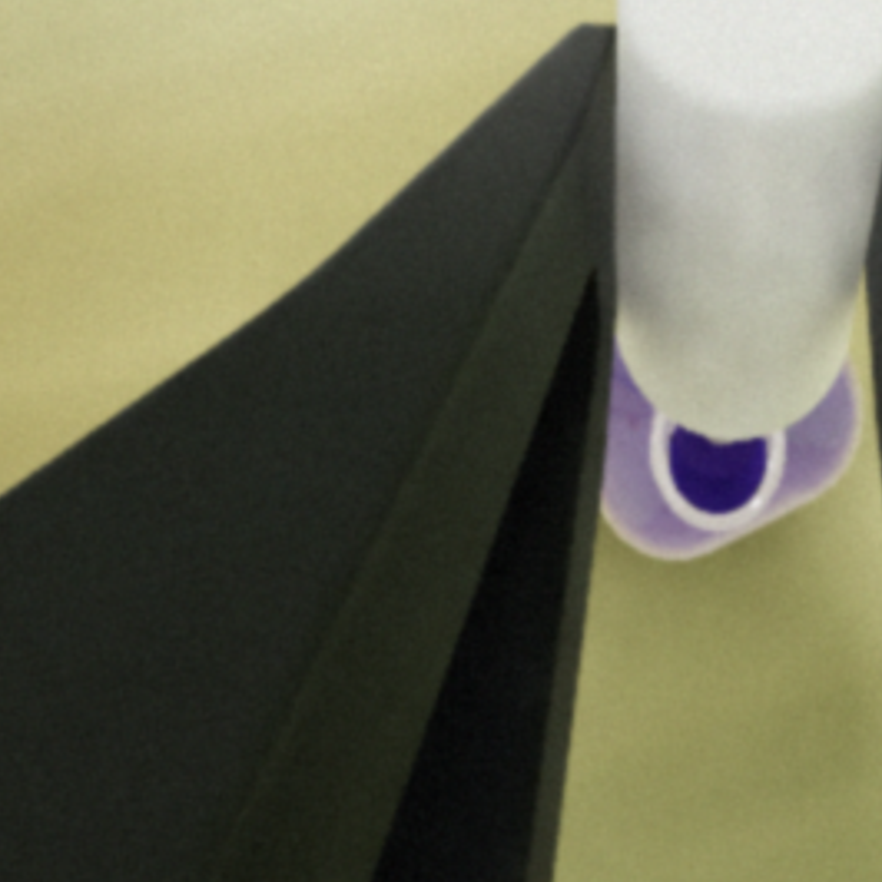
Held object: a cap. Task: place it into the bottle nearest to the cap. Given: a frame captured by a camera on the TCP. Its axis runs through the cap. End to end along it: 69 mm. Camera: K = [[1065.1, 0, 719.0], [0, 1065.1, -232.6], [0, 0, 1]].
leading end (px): [721, 424]
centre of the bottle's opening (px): [717, 455]
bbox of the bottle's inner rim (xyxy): [669, 400, 765, 512]
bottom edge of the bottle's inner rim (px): [717, 513]
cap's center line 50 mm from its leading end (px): [747, 161]
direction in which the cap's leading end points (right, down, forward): [-0.03, 0.73, 0.68]
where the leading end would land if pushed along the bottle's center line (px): [721, 416]
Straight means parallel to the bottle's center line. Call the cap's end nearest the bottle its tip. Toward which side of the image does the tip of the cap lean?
Left
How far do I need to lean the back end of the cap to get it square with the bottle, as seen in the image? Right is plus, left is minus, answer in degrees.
-2°
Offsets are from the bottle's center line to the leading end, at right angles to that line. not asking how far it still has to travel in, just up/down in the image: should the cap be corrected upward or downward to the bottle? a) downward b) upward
a
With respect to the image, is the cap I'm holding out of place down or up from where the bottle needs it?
up
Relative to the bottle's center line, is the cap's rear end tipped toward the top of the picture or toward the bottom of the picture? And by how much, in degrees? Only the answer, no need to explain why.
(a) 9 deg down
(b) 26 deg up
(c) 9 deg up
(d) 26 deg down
b
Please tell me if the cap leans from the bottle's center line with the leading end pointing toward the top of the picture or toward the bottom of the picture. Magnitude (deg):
down, 26 deg
